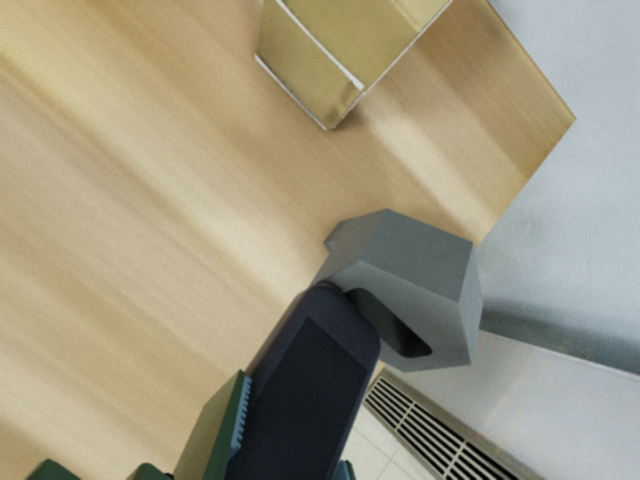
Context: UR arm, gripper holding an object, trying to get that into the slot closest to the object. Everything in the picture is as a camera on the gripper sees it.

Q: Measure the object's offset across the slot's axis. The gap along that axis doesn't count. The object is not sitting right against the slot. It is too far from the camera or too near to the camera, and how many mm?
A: Too near to the camera, by 1.8 mm.
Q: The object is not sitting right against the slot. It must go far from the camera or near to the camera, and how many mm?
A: Far from the camera, by 1.8 mm.
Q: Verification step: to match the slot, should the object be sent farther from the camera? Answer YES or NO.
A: YES
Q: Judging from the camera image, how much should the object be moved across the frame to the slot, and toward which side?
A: 26.1 mm toward the right
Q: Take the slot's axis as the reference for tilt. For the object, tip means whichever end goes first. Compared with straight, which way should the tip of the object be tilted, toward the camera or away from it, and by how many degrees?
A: Toward the camera, 3.1°
